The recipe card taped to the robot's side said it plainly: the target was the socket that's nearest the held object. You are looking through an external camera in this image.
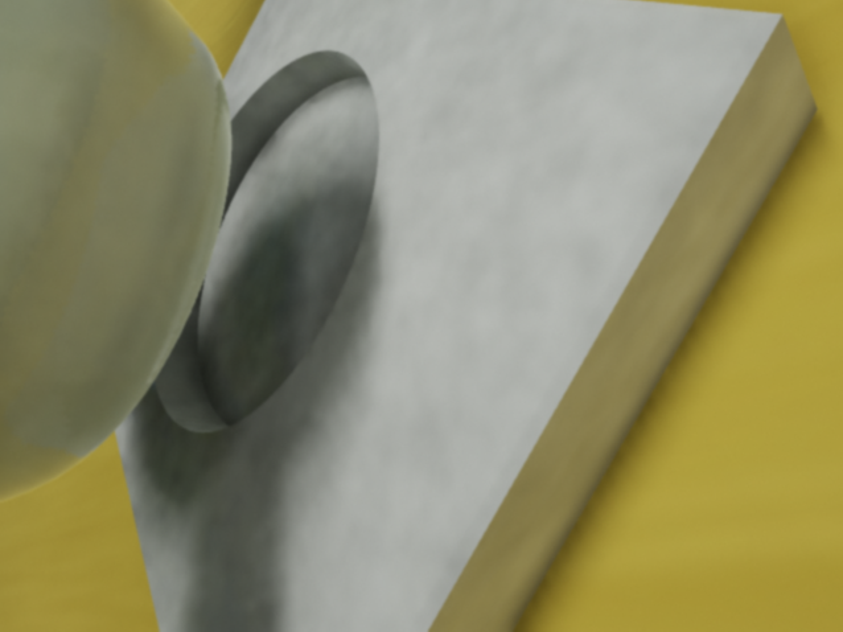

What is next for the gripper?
Move the held object 10.8 mm toward the top of the picture and 7.0 mm to the far side. Then slide it straight in.
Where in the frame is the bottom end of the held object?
(135, 250)
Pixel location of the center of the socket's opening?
(248, 226)
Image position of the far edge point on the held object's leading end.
(87, 229)
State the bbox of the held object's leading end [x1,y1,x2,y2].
[51, 77, 240, 452]
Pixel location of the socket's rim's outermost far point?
(181, 210)
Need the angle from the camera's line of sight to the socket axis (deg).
67
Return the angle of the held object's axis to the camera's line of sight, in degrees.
73
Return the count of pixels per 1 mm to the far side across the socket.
2.0
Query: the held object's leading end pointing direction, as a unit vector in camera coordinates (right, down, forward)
[0.59, 0.28, 0.76]
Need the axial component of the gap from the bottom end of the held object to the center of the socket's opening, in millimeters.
19.5
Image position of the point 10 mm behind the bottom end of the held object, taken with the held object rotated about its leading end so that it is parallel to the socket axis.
(66, 232)
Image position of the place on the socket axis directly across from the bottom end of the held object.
(147, 191)
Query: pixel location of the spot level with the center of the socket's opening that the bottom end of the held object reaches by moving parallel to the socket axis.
(243, 280)
